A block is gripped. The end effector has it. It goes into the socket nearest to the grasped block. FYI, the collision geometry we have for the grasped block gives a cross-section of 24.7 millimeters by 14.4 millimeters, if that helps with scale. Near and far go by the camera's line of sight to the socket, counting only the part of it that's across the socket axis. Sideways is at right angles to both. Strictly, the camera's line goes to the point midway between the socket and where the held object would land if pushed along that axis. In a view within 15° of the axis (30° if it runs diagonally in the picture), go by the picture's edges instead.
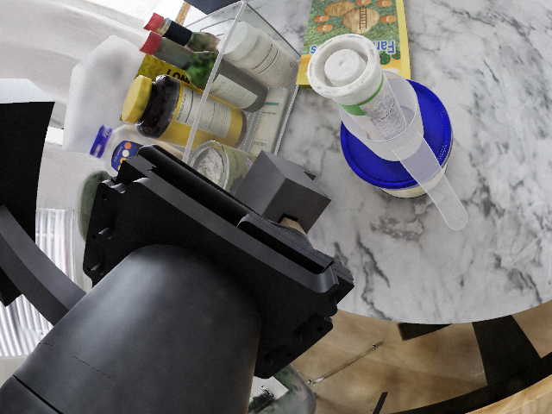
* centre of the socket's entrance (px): (282, 228)
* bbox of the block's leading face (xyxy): [267, 216, 298, 244]
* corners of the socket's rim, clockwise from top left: (283, 213), (298, 218), (281, 242), (265, 238)
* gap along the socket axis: 1 mm
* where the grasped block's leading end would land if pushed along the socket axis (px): (282, 230)

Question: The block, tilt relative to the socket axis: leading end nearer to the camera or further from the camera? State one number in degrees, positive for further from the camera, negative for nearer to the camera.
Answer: 3

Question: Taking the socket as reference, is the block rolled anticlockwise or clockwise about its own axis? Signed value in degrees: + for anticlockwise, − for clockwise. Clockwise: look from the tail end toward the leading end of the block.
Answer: -1

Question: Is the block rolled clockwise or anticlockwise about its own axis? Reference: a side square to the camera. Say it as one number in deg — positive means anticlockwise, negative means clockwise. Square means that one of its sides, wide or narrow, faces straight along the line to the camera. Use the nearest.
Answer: 32
